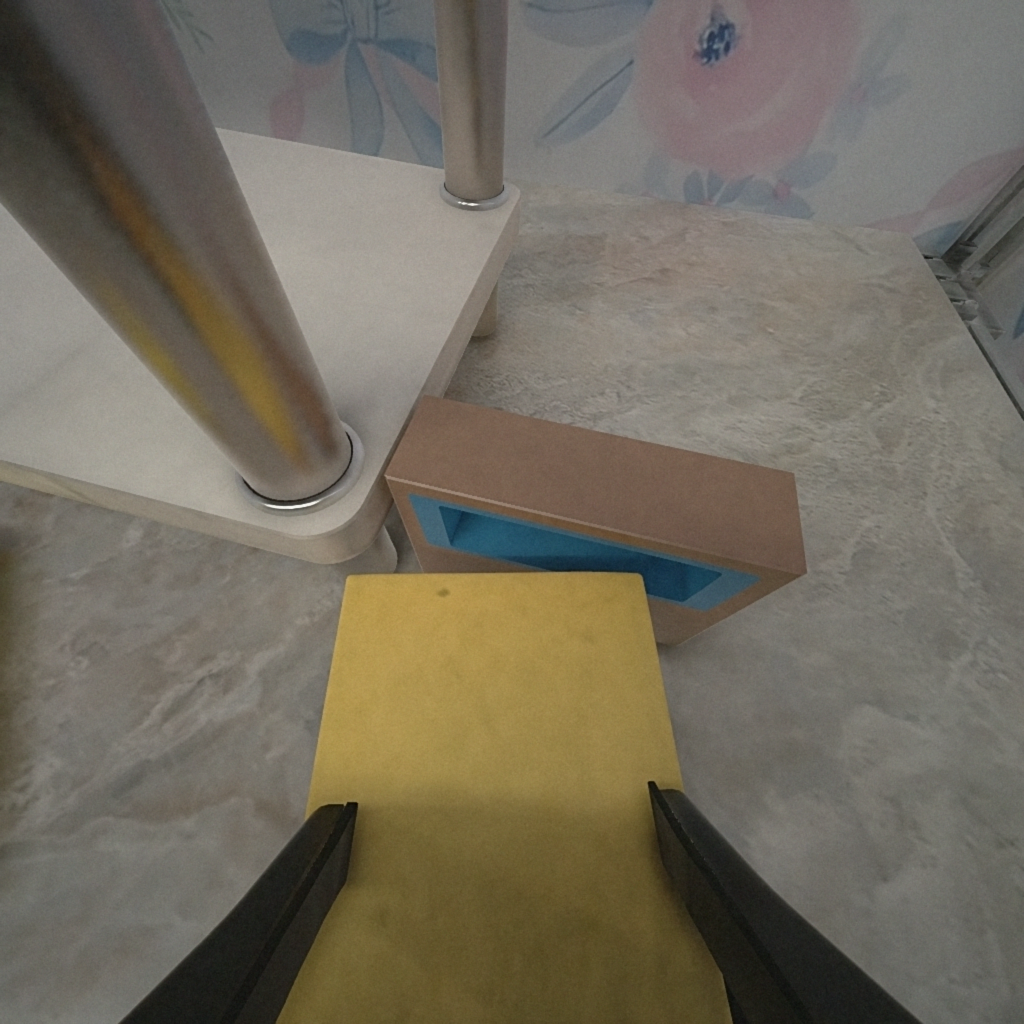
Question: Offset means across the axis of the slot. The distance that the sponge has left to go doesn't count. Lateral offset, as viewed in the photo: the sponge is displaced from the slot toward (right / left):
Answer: Left
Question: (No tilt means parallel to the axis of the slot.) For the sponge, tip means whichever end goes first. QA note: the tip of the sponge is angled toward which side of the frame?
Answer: Left
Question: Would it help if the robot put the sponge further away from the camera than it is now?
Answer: Yes
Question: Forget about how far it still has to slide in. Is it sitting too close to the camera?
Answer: Yes
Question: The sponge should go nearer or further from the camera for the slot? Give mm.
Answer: Further, 1.9 mm.
